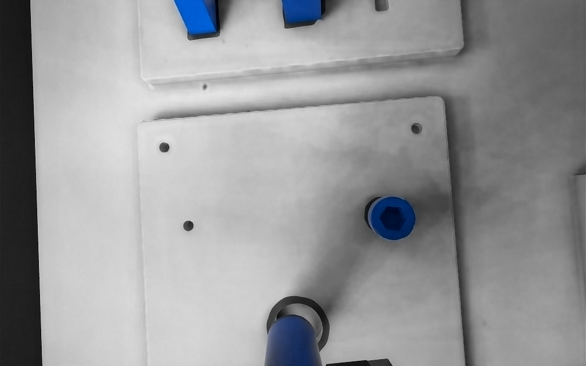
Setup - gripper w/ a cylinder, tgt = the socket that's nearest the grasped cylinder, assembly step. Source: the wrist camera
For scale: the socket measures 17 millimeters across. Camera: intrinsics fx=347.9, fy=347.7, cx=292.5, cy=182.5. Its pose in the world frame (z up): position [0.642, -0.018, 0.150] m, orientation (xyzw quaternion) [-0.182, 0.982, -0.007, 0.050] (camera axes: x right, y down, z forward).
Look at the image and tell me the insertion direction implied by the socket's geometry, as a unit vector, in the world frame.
[0.00, 0.00, -1.00]

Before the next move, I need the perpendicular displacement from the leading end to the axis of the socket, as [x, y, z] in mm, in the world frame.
[-1.2, -1.0, 0.0]

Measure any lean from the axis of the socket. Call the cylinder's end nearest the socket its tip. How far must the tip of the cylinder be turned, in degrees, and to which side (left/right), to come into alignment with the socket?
7 degrees, right

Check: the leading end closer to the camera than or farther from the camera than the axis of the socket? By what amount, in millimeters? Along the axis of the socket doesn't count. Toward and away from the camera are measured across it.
farther, 0.8 mm

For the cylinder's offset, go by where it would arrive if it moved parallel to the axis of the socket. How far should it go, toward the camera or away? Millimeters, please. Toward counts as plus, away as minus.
+0.8 mm

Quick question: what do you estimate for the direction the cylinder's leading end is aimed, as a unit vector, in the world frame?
[0.11, 0.04, -0.99]

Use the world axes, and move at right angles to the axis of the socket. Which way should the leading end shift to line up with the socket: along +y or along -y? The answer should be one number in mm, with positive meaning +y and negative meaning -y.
-1.0

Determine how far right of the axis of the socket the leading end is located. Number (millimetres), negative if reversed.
-1.3

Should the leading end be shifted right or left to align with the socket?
right

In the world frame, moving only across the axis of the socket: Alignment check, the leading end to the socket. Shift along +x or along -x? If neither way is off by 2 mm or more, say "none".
none
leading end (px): [291, 338]
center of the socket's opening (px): [298, 328]
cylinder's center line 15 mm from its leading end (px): [292, 360]
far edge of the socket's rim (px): [292, 352]
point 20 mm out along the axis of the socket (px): [292, 354]
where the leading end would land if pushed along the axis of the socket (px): [293, 329]
